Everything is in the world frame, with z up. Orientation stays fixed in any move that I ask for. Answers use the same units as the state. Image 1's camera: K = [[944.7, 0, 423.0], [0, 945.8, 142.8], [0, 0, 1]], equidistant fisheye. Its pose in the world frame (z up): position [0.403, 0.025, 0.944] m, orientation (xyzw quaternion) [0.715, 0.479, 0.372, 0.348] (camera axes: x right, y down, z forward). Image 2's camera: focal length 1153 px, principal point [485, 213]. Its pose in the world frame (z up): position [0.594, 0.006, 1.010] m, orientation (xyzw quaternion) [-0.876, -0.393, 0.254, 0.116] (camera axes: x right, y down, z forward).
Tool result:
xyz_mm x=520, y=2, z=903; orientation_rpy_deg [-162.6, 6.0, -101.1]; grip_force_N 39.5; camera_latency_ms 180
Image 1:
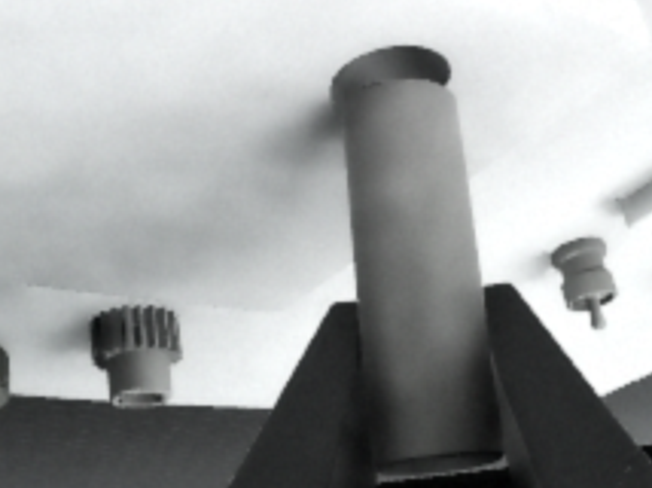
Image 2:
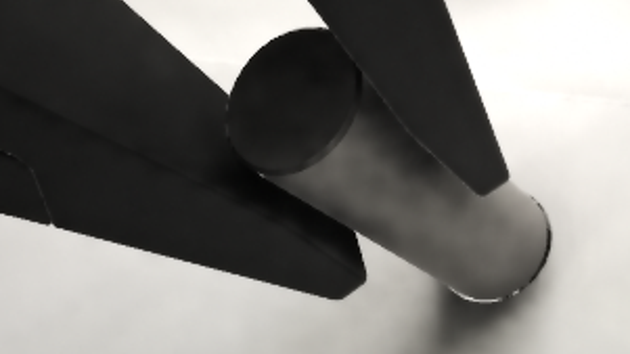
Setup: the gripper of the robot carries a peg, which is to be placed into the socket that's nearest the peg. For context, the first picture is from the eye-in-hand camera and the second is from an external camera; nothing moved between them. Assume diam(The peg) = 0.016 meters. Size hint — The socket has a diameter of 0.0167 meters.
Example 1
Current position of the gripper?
x=520, y=2, z=903
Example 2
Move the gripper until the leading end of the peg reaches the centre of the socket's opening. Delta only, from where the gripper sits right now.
x=-2, y=0, z=-3
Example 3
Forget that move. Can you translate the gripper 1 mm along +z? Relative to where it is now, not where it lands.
x=0, y=0, z=1
